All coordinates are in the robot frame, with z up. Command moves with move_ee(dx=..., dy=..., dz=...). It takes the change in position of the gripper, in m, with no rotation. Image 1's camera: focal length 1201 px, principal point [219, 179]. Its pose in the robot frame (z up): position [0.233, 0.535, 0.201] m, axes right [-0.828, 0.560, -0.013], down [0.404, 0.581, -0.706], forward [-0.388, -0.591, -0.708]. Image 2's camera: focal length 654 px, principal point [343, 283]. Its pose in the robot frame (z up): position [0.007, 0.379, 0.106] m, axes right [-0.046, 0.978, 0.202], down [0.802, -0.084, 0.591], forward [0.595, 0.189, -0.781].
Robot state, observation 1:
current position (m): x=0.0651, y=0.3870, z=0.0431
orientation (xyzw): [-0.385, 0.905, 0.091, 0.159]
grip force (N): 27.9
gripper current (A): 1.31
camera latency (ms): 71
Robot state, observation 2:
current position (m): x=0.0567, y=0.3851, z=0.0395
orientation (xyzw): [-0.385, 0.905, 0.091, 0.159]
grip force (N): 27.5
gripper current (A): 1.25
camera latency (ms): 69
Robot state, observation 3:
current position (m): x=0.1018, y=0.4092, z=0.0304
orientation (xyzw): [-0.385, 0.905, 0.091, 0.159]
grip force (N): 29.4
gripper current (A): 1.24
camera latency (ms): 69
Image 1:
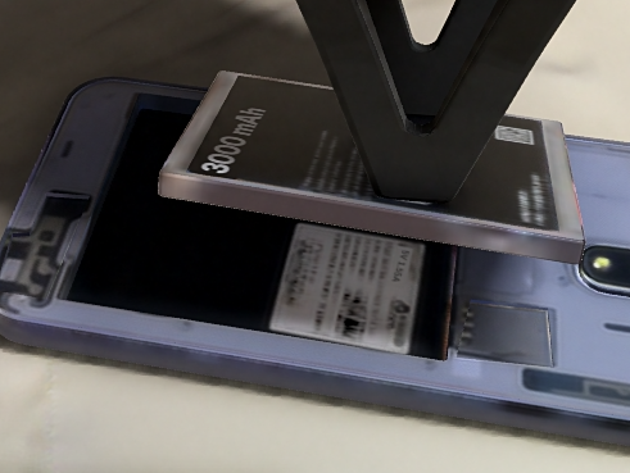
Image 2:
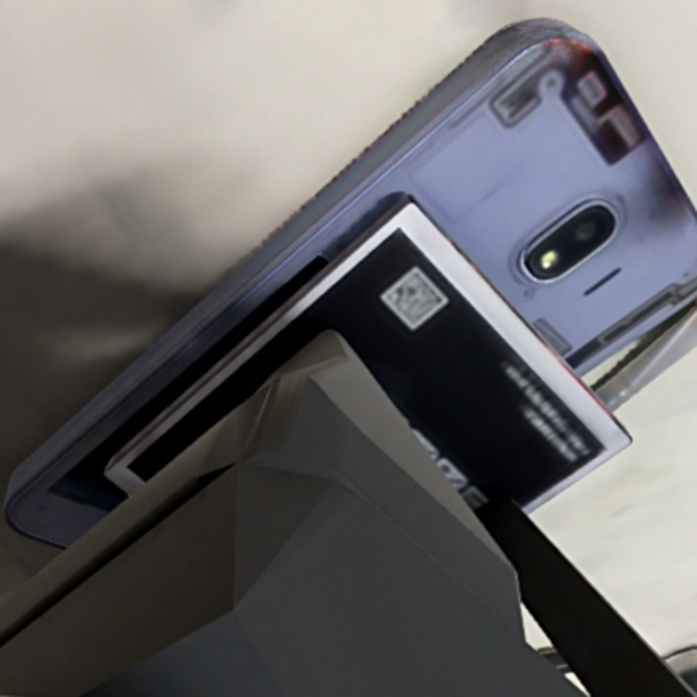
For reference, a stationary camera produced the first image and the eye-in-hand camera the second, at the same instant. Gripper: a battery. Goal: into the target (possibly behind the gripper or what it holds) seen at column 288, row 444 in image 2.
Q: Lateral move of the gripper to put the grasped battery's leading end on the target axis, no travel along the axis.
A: move_ee(dx=0.0160, dy=-0.0125, dz=0.0000)
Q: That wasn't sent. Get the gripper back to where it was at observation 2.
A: move_ee(dx=-0.0451, dy=-0.0241, dz=0.0091)
